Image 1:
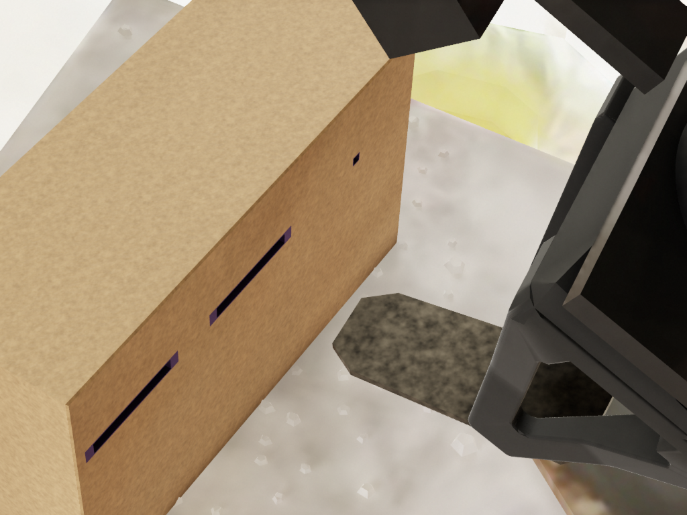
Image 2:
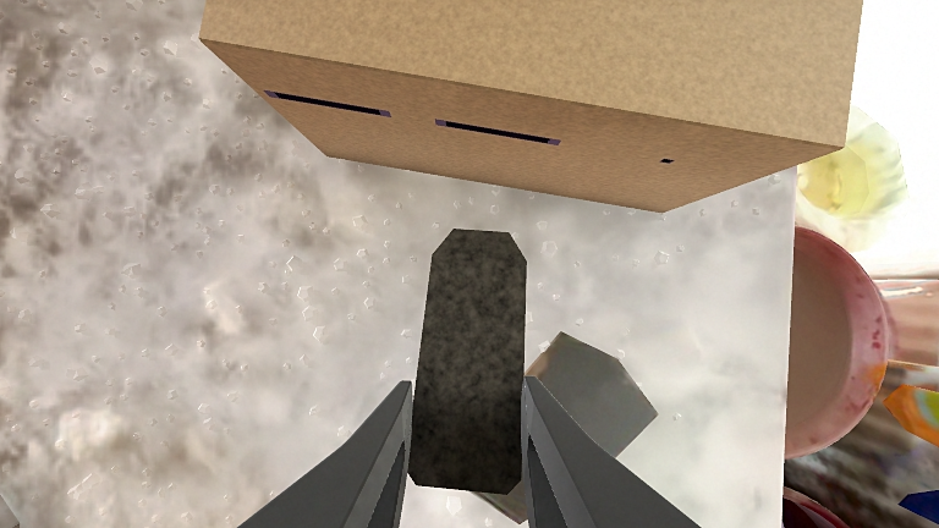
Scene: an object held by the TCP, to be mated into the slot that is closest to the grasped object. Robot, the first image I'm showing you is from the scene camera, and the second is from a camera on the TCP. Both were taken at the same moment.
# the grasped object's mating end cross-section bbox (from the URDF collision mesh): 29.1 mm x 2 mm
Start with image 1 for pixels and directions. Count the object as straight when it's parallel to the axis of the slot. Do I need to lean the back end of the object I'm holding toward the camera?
No.

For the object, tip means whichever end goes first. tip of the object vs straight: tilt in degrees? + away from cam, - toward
+1.8°

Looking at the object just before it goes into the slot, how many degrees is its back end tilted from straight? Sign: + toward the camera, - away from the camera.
+1.8°

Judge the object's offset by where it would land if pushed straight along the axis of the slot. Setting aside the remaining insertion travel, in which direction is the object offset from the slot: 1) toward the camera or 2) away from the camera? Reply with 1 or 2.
1

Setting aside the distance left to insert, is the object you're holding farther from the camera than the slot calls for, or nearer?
Nearer

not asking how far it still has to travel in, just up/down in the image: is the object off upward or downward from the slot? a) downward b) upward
b

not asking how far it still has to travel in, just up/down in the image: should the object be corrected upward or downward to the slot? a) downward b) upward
a

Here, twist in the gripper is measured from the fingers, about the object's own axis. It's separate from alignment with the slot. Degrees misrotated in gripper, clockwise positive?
-3.2°

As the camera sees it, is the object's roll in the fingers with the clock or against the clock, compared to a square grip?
against the clock

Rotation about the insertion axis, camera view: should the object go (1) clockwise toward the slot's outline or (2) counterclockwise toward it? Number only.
1

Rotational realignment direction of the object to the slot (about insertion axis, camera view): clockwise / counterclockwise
clockwise

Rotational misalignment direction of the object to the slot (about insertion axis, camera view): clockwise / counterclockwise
counterclockwise

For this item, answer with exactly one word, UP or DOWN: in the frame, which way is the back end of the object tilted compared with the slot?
UP
